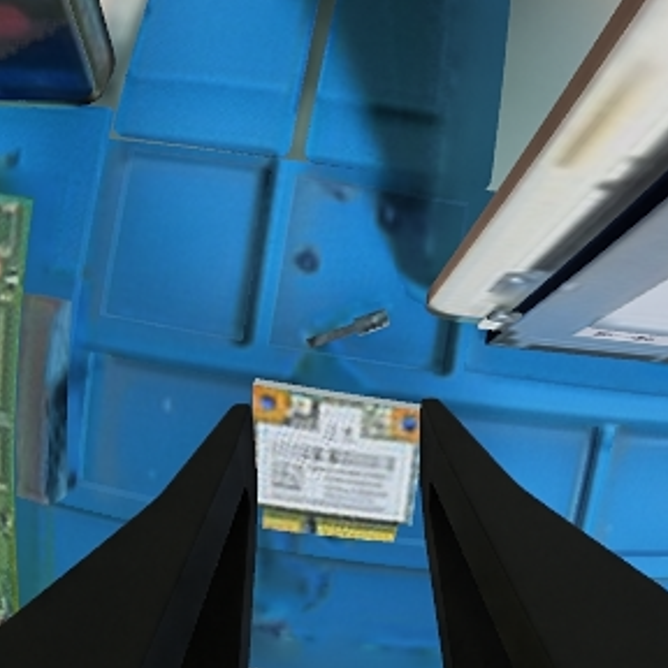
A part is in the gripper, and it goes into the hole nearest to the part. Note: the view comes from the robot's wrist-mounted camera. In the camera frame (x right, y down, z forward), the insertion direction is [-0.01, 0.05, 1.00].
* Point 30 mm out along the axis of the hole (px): [334, 517]
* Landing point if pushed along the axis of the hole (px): [334, 449]
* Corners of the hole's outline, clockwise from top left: [89, 350], [599, 426], [571, 556], [76, 485]
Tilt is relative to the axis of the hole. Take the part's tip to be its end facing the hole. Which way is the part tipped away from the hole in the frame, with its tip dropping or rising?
rising
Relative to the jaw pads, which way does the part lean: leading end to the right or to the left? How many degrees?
Hard to tell from this view: somewhere between 26.0° left and 4.0° right. I'd look again from closer, or from another side.
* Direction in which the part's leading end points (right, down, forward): [-0.02, -0.13, 0.99]
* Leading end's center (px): [334, 461]
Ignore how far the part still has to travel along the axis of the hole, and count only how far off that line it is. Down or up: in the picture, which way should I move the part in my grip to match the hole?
down
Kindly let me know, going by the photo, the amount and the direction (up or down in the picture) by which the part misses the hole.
Up, 3.8 mm
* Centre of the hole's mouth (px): [335, 467]
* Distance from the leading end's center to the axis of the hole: 3.8 mm
